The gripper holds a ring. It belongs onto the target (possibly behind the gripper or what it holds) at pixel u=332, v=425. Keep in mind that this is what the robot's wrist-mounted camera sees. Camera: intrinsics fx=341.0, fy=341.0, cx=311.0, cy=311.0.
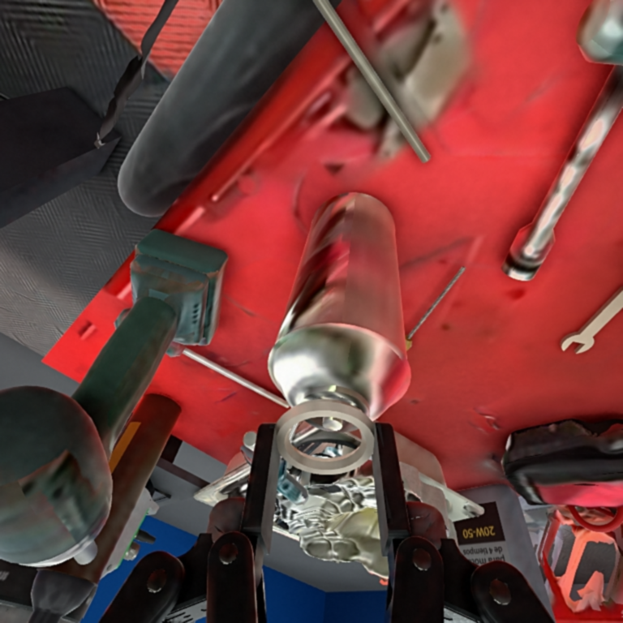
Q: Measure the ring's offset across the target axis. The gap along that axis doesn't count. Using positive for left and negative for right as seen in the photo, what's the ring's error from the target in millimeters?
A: +2.4 mm
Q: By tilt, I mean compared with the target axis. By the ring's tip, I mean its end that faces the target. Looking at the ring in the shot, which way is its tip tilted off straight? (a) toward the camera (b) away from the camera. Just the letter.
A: b
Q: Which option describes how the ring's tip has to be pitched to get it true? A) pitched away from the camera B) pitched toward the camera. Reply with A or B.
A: B
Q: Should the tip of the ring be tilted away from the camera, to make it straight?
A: No
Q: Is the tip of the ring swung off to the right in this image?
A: No.
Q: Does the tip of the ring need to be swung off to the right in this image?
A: Yes.
